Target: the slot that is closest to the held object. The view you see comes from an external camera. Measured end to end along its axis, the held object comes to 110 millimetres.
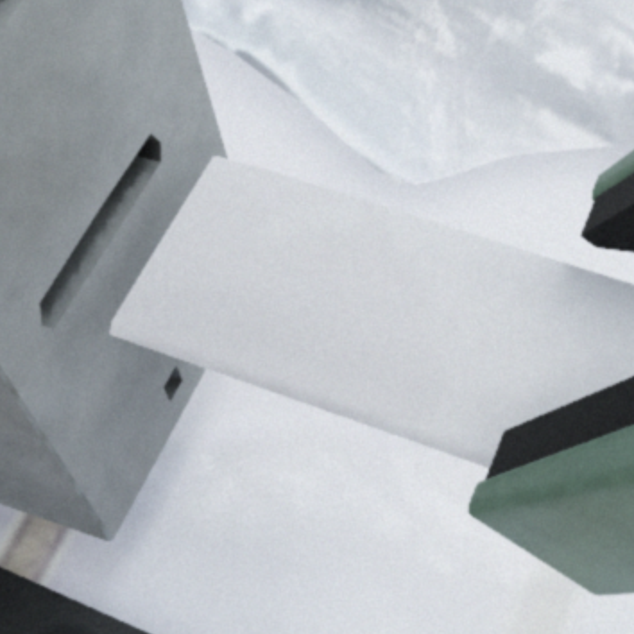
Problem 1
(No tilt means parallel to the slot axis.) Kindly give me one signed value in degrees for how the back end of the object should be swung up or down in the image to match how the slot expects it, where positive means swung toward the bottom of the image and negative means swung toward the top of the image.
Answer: -3°

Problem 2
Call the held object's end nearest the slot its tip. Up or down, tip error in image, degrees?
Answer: Up 3°

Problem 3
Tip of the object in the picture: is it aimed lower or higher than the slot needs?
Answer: higher

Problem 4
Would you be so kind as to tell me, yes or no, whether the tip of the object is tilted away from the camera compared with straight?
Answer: No

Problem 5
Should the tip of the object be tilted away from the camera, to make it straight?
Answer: Yes

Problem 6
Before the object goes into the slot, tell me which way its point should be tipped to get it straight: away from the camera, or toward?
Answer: Away
